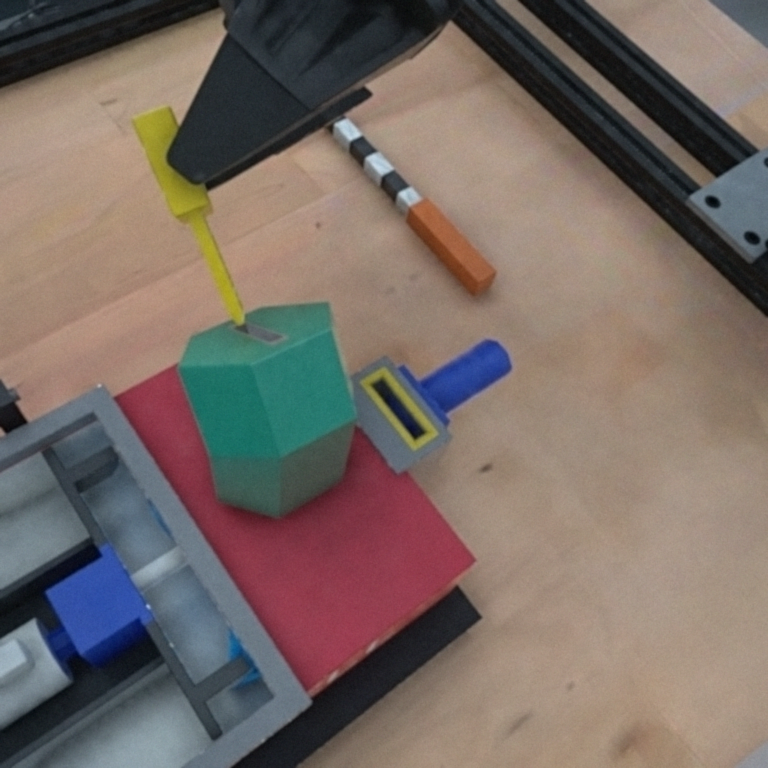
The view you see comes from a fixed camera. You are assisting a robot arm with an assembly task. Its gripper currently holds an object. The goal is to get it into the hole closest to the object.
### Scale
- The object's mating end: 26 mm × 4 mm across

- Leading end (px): (241, 322)
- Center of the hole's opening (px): (256, 332)
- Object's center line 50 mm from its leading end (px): (171, 159)
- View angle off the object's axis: 86.9°
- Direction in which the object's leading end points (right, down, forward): [0.36, 0.91, 0.19]
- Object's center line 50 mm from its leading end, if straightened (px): (186, 152)
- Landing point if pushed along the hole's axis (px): (245, 335)

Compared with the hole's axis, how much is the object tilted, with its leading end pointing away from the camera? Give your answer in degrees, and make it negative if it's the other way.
-13.0

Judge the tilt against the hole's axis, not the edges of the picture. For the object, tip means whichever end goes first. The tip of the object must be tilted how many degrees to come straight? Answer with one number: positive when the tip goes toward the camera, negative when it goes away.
-13.0°

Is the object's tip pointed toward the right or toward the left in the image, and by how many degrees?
Toward the right, 5.2°

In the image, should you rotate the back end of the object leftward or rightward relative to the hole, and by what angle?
Rightward, 5.2°

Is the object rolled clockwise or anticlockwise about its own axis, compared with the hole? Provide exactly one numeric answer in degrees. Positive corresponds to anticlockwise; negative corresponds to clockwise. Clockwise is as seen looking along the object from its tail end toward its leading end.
-20.7

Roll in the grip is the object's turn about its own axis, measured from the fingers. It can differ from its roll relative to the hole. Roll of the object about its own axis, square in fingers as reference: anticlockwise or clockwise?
Clockwise
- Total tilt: 14.0°
